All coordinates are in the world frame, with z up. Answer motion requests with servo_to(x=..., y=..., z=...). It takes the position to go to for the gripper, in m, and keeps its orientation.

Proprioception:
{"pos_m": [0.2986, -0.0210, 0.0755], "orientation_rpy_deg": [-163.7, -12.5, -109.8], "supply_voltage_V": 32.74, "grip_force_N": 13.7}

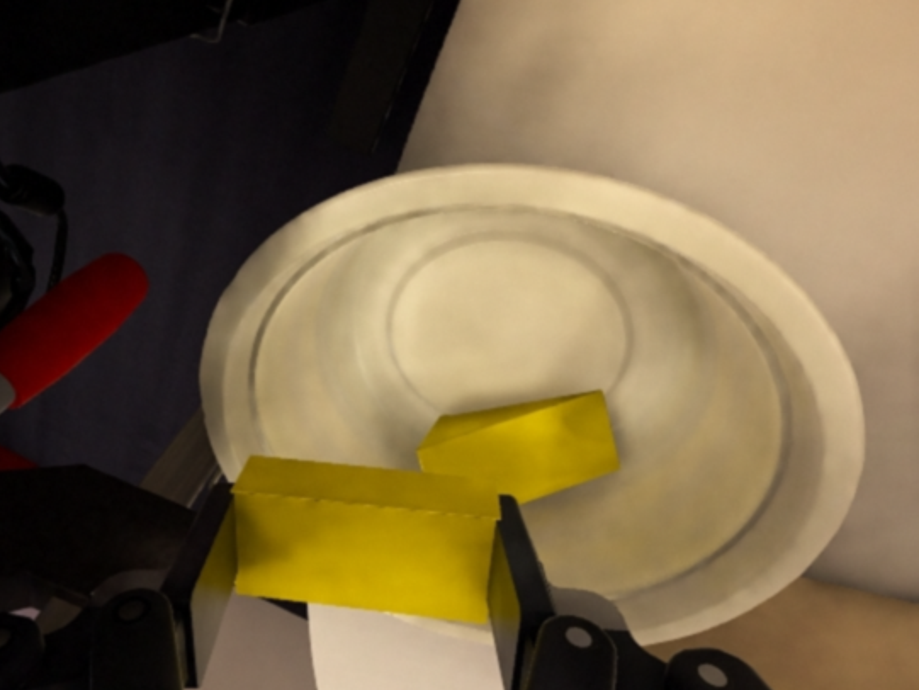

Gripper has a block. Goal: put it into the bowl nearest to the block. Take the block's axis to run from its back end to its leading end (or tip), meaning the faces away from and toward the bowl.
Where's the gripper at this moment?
[0.2986, -0.0210, 0.0755]

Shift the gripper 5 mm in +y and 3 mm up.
servo_to(x=0.2986, y=-0.0160, z=0.0785)
